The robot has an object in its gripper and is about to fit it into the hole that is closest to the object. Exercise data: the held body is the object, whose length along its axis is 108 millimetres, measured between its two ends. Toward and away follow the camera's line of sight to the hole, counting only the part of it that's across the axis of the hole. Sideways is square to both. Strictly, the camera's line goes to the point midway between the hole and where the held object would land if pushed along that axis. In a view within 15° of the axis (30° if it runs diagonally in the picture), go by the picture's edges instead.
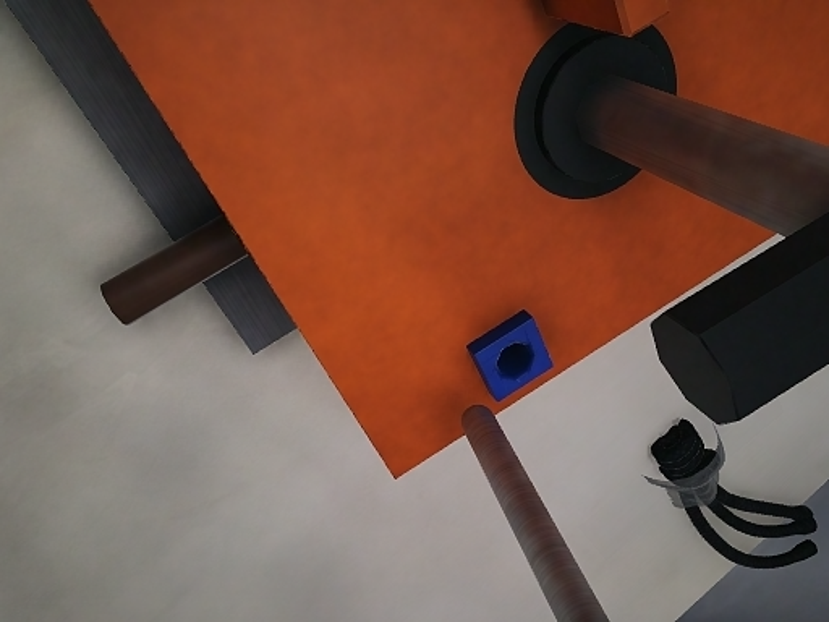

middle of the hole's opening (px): (515, 361)
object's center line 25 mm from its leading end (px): (508, 479)
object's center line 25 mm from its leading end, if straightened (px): (523, 474)
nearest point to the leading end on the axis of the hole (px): (526, 372)
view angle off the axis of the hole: 42°
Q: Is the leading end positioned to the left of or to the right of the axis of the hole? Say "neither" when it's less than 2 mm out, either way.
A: left
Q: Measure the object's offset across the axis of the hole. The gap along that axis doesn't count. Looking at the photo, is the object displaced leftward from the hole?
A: Yes
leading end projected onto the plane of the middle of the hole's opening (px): (463, 399)
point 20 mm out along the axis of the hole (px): (557, 404)
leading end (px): (472, 411)
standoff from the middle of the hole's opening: 5.5 mm
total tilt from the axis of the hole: 8°
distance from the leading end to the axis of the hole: 15.8 mm
